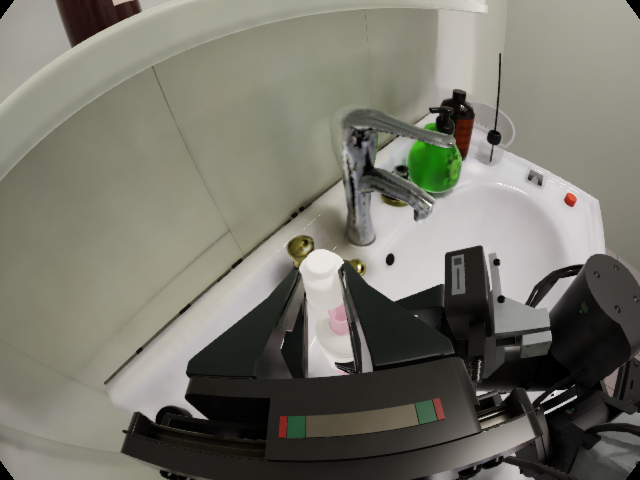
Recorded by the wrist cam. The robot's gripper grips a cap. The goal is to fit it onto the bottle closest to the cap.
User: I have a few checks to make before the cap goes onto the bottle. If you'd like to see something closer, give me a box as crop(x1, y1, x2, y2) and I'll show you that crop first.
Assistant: crop(270, 230, 390, 350)
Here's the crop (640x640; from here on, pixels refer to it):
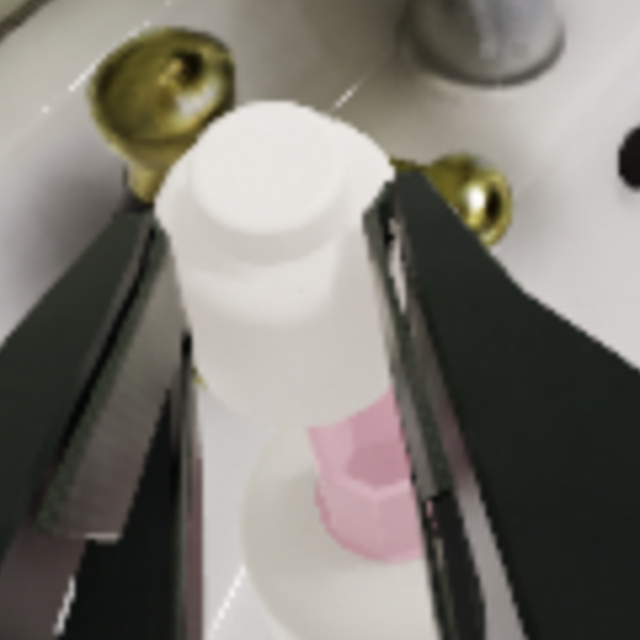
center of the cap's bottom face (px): (302, 324)
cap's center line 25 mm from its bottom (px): (272, 191)
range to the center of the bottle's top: 17.0 cm
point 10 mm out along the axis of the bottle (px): (376, 392)
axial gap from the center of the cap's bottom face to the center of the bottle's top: 25.3 mm
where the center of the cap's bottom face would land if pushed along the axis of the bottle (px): (327, 427)
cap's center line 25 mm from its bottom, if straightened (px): (268, 188)
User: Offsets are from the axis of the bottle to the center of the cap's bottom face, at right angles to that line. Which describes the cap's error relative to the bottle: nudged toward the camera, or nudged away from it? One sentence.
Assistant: It's nudged away from the camera.
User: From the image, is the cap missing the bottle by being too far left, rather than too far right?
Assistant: Yes
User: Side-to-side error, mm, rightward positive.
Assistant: -6.3 mm
